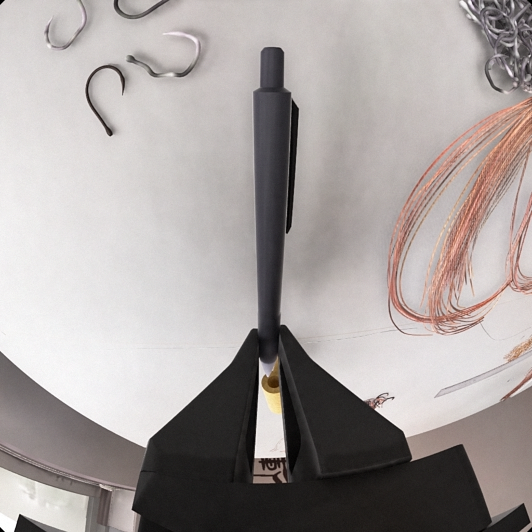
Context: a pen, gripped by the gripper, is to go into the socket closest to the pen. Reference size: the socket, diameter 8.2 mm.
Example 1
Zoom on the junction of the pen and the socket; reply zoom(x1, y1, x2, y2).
zoom(220, 310, 320, 410)
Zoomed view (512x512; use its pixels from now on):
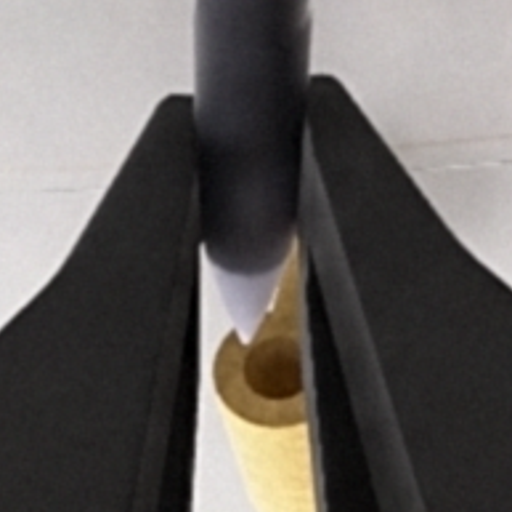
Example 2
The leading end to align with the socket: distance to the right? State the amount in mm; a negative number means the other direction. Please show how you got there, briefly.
Leading end at (246, 341), socket at (278, 367)
Gap along the axis ≈ 8.9 mm
Pushed straight in, it lands at (254, 373)
Its miss has a component of 25.3 px to the left
Scale that way ≈ 8.75 px/mm
Offset = 25.3 / 8.75 = 2.9 mm
Answer: +2.9
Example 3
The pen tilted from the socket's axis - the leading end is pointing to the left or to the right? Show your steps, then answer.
Leading end at (246, 341)
50 mm back along its center line: (255, 84)
If it were straight, that would be at (180, 71)
The difference has a component of 70.0 px to the right
At about 12.74 px/mm, that's 70.0 / 12.74 = 5.5 mm
Its back end leans asin(5.5 / 50) = 6° that way, so its leading end points to the left
Answer: Left
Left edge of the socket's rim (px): (243, 375)
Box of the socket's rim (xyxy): [242, 335, 315, 400]
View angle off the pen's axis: 24 degrees
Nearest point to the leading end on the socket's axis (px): (272, 335)
